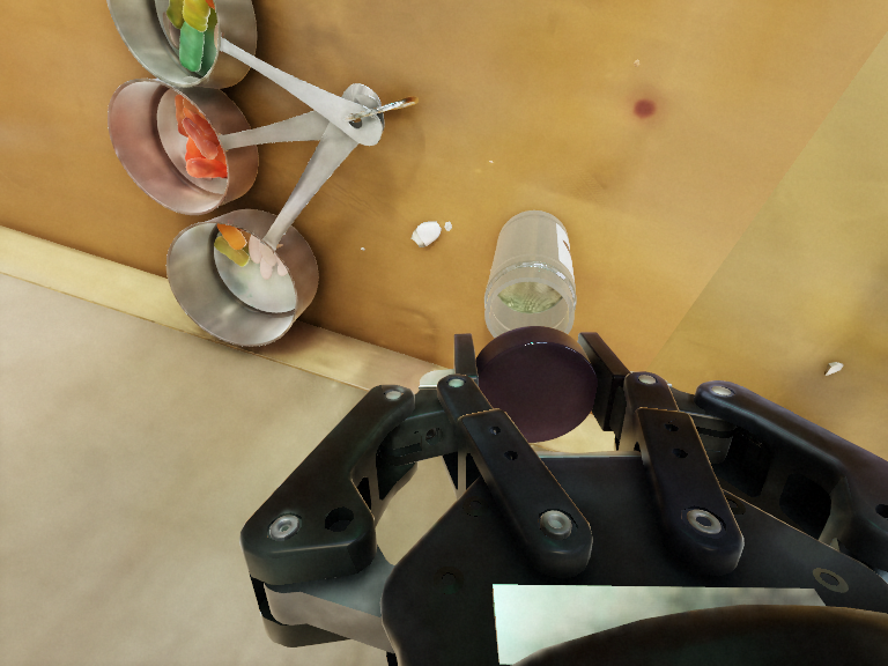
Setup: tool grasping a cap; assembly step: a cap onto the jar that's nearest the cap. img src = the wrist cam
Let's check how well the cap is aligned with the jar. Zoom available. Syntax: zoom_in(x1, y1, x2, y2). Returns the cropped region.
zoom_in(370, 210, 640, 480)
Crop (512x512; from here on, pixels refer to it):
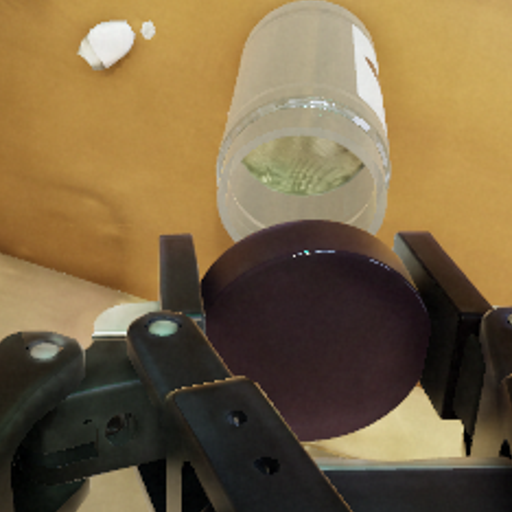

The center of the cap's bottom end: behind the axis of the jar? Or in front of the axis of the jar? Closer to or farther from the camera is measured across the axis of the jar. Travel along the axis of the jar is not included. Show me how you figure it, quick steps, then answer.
Leading end at (301, 317), jar at (300, 202)
Gap along the axis ≈ 34.8 mm
Pushed straight on, it lands at (305, 222)
Its miss has a component of 20.1 px away from the viewer
Scale that way ≈ 3.66 px/mm
Offset = 20.1 / 3.66 = 5.5 mm
=> behind

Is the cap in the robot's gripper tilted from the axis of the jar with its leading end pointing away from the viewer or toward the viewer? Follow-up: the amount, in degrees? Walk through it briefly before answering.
Leading end at (301, 317)
10 mm back along its center line: (310, 348)
If it were straight, that would be at (299, 351)
The difference has a component of 3.2 px toward the viewer
At about 4.03 px/mm, that's 3.2 / 4.03 = 0.8 mm
Its back end leans asin(0.8 / 10) = 5° that way, so its leading end points away from the viewer
=> 5° away

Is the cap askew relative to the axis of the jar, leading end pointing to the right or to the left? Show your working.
Leading end at (301, 317)
10 mm back along its center line: (310, 348)
If it were straight, that would be at (299, 351)
The difference has a component of 10.4 px to the right
At about 5.45 px/mm, that's 10.4 / 5.45 = 1.9 mm
Its back end leans asin(1.9 / 10) = 11° that way, so its leading end points to the left
=> left

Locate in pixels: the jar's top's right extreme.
(387, 205)

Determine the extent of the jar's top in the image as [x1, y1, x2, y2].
[217, 126, 385, 269]

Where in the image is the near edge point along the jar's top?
(303, 125)

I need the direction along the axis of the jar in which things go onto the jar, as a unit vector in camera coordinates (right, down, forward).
[0.19, -0.55, 0.81]
